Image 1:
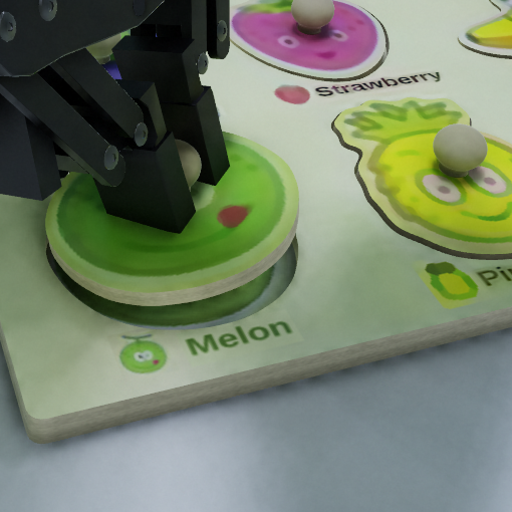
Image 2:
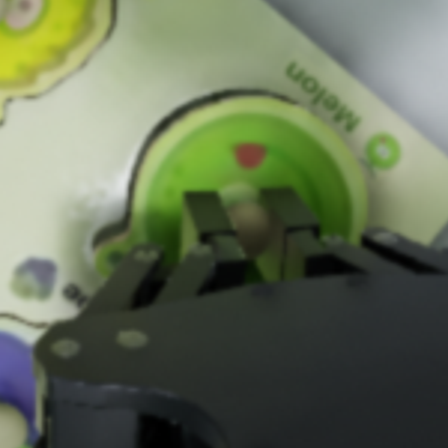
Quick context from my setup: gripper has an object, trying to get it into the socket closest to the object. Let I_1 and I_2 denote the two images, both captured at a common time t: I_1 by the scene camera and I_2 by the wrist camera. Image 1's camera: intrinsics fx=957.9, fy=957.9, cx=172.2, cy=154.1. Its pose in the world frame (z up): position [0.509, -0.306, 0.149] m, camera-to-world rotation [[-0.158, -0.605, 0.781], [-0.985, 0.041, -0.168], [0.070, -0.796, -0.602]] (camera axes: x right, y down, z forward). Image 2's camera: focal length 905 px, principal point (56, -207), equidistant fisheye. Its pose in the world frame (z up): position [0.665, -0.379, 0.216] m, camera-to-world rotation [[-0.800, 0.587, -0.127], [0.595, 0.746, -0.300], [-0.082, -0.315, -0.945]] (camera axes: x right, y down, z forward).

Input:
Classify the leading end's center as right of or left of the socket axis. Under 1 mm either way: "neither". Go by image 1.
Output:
neither
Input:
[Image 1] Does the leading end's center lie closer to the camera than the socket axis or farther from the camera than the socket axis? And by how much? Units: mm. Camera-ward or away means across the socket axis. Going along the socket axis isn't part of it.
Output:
Farther, 0.4 mm
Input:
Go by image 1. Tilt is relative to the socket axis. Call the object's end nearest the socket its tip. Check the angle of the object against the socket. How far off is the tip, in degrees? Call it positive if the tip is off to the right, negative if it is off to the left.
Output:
+9.6°
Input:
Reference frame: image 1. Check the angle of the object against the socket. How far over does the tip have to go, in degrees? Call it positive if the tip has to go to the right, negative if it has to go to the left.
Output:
-9.6°
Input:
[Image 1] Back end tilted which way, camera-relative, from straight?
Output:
Toward the camera.
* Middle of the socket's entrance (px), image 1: (162, 222)
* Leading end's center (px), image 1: (161, 198)
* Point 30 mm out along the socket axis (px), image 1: (172, 112)
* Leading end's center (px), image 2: (230, 234)
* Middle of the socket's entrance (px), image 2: (228, 226)
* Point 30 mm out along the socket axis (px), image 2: (243, 249)
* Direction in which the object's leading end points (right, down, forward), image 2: [-0.03, 0.19, 0.98]
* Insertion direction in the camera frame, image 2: [0.08, 0.32, 0.95]
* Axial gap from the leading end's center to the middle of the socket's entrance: 6.6 mm
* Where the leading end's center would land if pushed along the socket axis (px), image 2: (227, 229)
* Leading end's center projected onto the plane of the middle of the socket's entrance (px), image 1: (159, 221)
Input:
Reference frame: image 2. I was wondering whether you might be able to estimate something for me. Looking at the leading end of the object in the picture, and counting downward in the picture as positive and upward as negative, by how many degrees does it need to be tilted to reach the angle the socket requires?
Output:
+7.7°
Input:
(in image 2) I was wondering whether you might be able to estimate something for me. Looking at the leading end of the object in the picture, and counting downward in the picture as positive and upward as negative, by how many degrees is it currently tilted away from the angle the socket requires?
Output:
-7.7°
